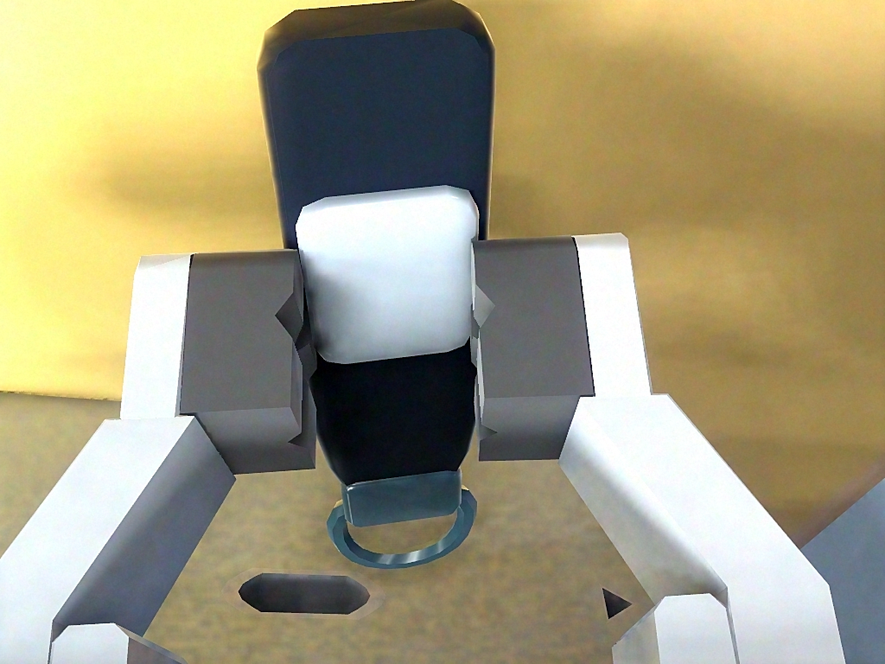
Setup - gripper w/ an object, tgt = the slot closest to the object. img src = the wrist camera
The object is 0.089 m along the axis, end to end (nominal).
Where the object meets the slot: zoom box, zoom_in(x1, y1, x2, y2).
zoom_in(130, 124, 670, 664)
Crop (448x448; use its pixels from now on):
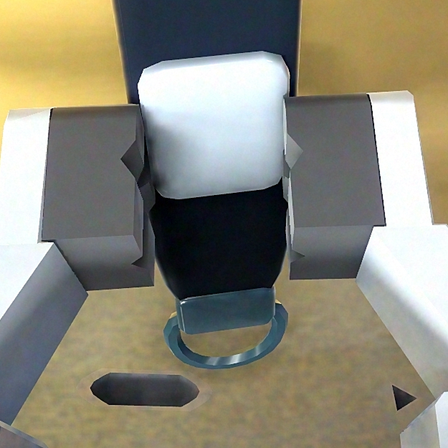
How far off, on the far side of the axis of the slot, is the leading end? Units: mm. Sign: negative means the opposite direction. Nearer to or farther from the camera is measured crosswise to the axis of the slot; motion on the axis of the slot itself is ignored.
-1.8
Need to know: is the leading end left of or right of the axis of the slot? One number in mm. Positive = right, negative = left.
+13.4
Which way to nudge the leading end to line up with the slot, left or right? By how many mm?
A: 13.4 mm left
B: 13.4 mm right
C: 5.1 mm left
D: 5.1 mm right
A
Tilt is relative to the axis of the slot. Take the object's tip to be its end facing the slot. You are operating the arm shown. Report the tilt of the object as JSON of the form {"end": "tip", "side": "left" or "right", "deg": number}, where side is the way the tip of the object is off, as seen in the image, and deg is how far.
{"end": "tip", "side": "right", "deg": 12}
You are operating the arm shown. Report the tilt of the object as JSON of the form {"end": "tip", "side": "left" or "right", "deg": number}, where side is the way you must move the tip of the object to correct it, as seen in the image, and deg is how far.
{"end": "tip", "side": "left", "deg": 12}
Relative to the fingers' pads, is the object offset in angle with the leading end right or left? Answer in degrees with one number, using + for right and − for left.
-1
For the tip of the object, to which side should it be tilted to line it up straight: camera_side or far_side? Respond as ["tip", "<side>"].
["tip", "camera_side"]
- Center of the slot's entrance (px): x=145, y=389
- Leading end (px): x=228, y=364
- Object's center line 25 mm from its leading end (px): x=224, y=286
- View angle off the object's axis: 28 degrees
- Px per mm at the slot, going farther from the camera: 4.6
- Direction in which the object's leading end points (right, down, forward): [0.00, 0.66, 0.75]
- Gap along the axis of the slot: 21.9 mm
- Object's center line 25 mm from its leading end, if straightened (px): x=260, y=285
